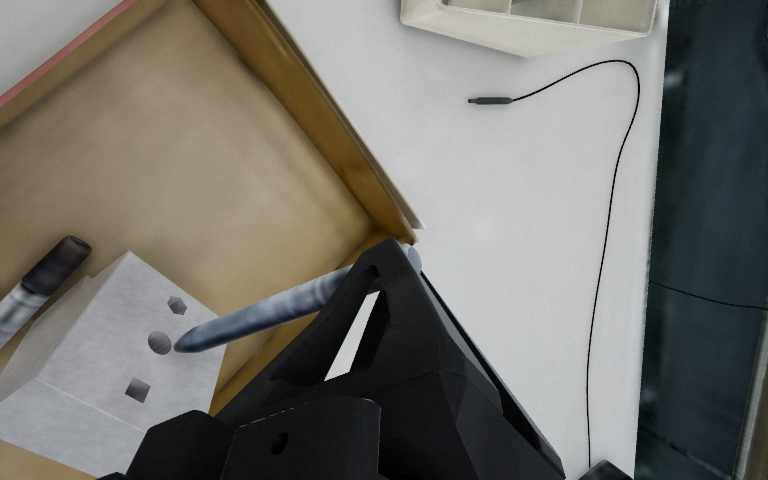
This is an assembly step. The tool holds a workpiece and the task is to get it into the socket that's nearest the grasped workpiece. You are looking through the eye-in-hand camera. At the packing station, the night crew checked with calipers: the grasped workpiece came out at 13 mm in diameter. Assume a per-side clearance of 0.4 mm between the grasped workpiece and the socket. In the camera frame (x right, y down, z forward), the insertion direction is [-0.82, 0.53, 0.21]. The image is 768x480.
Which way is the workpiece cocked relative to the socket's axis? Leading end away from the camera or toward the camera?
away
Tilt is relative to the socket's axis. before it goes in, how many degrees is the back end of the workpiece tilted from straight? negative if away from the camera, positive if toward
+18°
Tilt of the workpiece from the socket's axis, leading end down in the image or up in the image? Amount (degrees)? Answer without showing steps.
up, 8°
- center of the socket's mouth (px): (160, 342)
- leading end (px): (179, 346)
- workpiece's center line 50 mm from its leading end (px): (238, 324)
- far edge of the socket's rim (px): (168, 337)
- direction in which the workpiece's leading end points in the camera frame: [-0.81, 0.34, 0.48]
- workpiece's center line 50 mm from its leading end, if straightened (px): (249, 299)
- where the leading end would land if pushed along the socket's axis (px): (167, 354)
